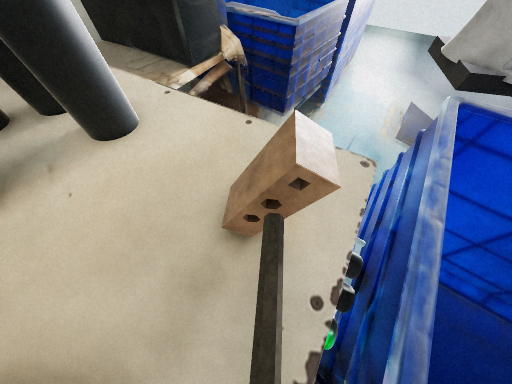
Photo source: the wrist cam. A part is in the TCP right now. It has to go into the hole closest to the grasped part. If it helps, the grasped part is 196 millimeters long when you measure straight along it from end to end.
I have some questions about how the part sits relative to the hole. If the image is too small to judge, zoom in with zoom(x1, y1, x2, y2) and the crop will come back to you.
zoom(200, 160, 330, 290)
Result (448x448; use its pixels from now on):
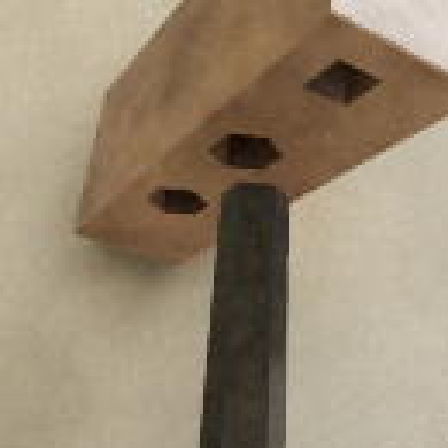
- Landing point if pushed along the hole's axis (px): (259,127)
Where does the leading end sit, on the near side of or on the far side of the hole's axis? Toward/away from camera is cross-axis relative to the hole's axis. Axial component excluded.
Near side
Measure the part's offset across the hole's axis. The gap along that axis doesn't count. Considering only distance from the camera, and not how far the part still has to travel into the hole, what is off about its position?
It is too close to the camera
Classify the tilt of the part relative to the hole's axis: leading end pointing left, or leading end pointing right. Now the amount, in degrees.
0.5° left
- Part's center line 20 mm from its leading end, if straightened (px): (246,335)
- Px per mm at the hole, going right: 5.9
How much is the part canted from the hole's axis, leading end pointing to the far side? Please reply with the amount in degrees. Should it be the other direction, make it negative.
0.6
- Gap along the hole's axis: 13 mm
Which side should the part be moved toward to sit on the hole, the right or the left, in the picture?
left
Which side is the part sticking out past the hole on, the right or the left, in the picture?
right
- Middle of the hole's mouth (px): (245,152)
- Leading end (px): (255,197)
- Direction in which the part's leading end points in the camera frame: [0.10, -0.81, 0.57]
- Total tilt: 0.7°
